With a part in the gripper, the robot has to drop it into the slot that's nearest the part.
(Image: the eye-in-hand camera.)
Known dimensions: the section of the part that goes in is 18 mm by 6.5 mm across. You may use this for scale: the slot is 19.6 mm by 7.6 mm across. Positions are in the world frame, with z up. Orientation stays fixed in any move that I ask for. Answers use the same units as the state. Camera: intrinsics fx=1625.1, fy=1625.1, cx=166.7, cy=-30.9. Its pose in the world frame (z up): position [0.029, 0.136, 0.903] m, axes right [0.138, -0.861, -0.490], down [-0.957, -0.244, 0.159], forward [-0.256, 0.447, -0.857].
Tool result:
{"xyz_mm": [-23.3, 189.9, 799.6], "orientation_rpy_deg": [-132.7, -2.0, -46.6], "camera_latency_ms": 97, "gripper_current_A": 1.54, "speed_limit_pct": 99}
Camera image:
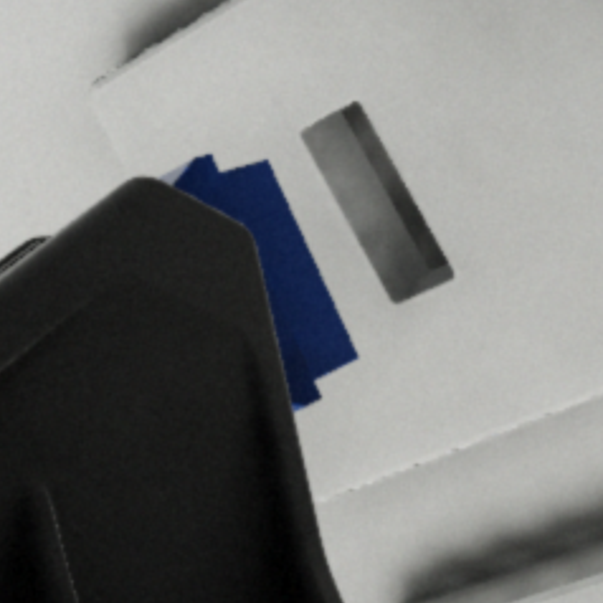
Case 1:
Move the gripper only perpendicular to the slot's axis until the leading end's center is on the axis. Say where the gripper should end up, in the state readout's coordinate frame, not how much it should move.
[-25.0, 191.3, 799.6]
